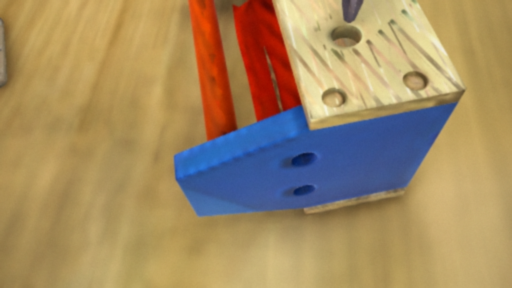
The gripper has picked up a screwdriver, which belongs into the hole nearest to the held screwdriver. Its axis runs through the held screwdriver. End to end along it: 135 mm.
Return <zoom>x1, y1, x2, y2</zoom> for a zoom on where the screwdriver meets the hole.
<zoom>300, 0, 400, 100</zoom>
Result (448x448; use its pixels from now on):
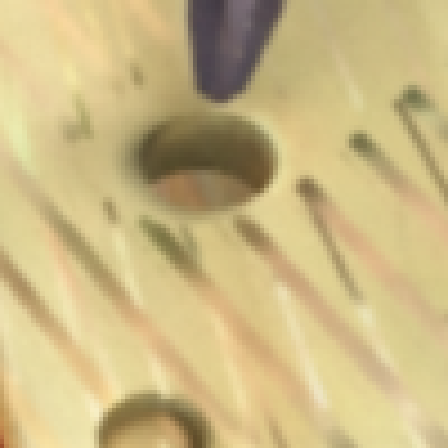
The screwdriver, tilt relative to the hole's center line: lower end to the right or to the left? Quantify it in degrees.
1° left
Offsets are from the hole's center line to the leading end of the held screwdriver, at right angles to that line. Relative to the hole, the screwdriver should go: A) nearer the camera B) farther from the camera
A
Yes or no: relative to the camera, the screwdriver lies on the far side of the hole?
Yes
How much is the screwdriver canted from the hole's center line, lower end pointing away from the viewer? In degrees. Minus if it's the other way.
-4
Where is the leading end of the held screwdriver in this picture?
[219, 92]
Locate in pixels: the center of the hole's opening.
[208, 158]
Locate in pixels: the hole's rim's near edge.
[201, 208]
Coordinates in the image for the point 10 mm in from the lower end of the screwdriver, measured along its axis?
[232, 15]
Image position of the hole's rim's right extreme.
[277, 165]
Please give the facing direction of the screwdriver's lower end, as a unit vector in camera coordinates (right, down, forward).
[0.05, 0.56, 0.83]
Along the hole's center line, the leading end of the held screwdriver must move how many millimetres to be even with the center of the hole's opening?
3 mm
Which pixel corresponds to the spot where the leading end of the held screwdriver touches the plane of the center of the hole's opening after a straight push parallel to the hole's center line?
[216, 111]
